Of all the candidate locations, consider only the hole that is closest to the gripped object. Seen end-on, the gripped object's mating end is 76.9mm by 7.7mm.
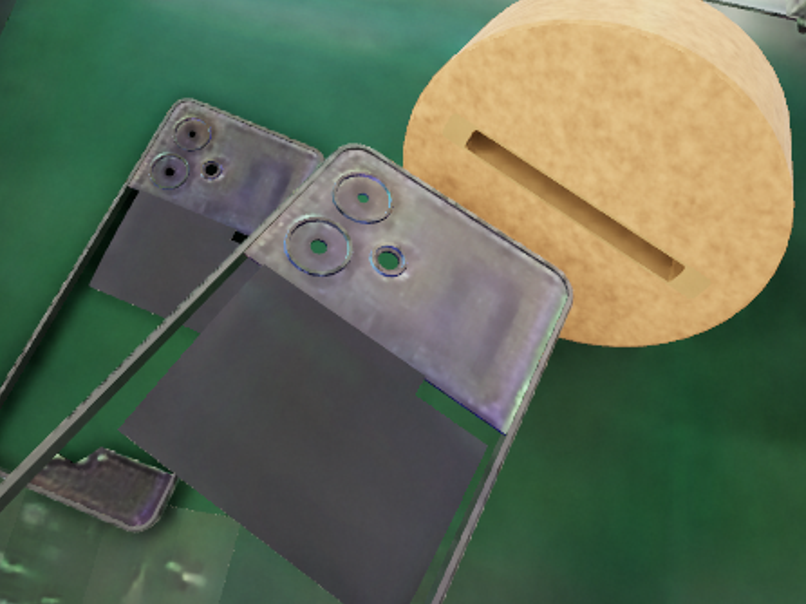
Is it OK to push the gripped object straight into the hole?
Not yet. Tilt the gripped object's tail end 9 deg toward the viewer, pivoting on its leading end. Twist it 2 deg clockwise, as seen from its tail end. Shift the gripped object 27.8 mm to the right and 3.1 mm away from the viewer. Then slide it straight in.
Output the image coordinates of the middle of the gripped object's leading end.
(459, 211)
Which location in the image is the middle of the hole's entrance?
(571, 205)
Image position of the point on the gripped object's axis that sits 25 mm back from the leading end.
(417, 272)
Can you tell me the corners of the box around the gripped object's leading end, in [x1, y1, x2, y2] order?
[356, 139, 571, 285]
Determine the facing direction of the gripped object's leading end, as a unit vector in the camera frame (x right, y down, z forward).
[0.49, -0.60, 0.63]
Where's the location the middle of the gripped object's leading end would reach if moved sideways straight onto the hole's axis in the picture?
(543, 268)
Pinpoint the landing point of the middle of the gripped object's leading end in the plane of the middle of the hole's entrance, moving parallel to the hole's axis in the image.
(497, 156)
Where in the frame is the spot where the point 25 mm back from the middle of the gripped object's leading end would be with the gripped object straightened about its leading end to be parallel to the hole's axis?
(423, 264)
